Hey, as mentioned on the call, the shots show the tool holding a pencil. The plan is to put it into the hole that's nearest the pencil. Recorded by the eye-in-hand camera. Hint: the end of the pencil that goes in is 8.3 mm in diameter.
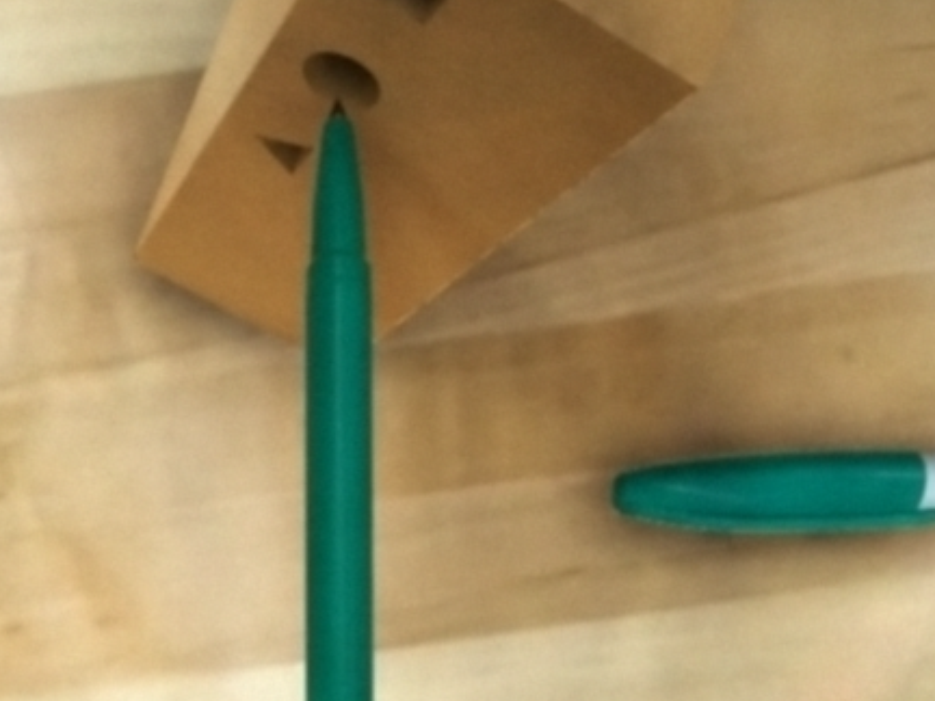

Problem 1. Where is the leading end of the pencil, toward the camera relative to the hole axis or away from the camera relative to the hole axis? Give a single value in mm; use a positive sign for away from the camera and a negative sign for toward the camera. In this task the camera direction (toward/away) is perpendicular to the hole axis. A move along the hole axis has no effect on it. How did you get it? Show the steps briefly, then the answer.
Leading end at [337, 99], hole at [341, 81]
Gap along the axis ≈ 0.2 mm
Pushed straight in, it lands at [338, 97]
Its miss has a component of 16.0 px away from the camera
Scale that way ≈ 4.85 px/mm
Offset = 16.0 / 4.85 = 3.3 mm
Answer: +3.3
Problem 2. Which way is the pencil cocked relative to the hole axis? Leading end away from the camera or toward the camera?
Away
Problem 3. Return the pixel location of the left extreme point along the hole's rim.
[303, 64]
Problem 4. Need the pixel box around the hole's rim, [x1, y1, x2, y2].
[302, 51, 380, 109]
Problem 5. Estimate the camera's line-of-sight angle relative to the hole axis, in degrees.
59 deg
